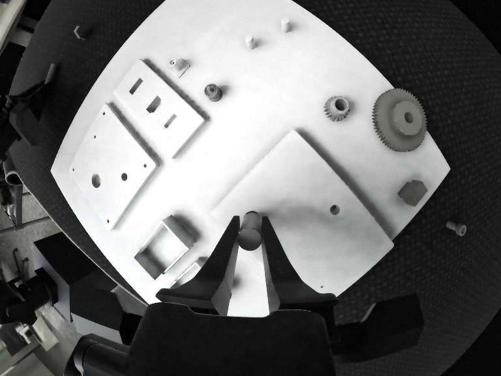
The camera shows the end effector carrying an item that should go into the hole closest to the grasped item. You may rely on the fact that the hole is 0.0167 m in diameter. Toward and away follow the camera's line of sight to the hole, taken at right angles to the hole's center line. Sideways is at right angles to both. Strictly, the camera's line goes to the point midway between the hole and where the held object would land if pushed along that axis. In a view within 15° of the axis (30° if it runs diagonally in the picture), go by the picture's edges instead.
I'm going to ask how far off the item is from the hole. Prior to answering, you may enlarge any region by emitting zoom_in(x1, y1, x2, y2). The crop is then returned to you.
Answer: zoom_in(210, 180, 310, 280)
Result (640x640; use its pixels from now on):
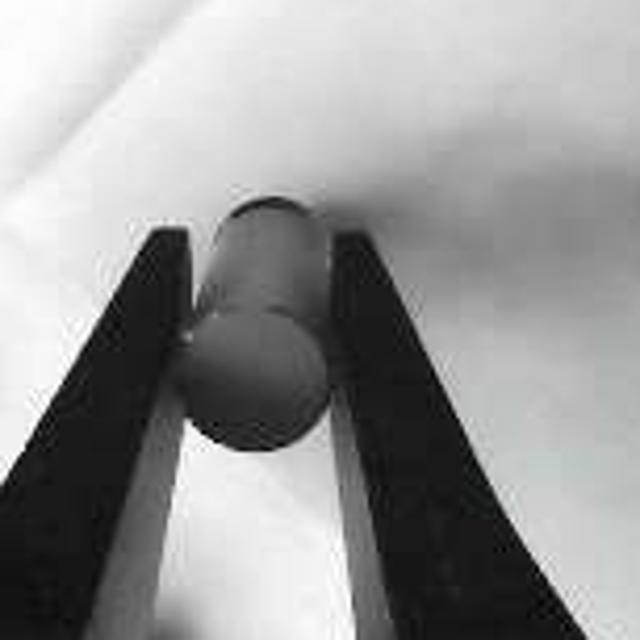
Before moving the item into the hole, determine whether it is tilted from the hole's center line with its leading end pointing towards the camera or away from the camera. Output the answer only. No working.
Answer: away
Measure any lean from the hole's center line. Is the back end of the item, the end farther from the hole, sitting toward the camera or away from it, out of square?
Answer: Toward the camera
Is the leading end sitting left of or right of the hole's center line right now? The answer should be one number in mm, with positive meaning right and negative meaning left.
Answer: -0.1
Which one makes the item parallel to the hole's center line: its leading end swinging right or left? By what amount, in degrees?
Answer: right, 4 degrees
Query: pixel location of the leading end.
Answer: [269, 265]
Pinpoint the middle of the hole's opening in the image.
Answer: [274, 257]
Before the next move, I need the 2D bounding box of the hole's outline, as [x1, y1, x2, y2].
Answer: [214, 197, 335, 314]
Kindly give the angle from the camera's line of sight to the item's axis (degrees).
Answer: 14 degrees
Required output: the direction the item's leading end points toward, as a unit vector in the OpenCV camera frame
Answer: [0.04, -0.08, 1.00]
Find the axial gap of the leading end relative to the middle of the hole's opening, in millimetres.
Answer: 3.9 mm
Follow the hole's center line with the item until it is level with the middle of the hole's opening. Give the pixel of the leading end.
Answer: [273, 257]
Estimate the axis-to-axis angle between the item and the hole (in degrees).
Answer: 6 degrees
